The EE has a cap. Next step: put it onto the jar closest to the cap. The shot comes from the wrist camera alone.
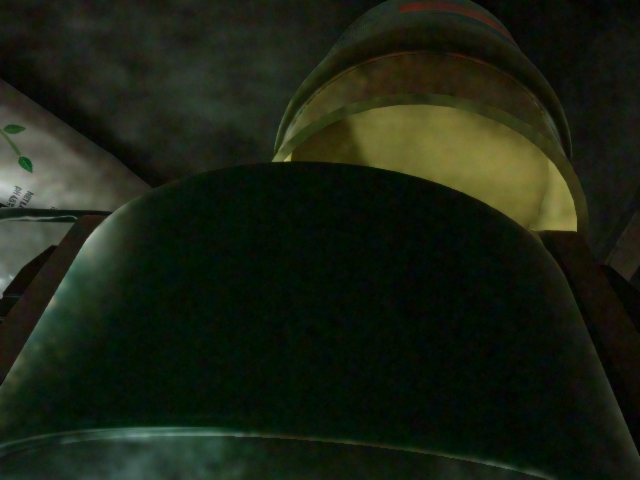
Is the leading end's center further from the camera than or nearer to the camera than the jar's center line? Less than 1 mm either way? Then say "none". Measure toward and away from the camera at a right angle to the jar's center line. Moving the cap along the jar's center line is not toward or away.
none
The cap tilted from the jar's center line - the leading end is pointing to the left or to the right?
Left
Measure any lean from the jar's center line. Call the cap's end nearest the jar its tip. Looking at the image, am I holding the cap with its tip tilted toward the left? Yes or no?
Yes
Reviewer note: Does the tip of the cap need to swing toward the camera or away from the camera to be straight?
The tip needs to swing 5° away from the camera.
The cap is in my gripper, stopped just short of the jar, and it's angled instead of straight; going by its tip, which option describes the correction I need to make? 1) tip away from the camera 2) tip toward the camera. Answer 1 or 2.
1
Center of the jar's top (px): (405, 251)
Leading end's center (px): (316, 354)
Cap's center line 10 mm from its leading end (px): (311, 423)
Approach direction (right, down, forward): [0.20, -0.63, 0.75]
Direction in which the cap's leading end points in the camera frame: [0.06, -0.71, 0.70]
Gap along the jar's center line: 26.6 mm
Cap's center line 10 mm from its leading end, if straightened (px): (300, 418)
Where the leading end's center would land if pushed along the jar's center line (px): (344, 241)
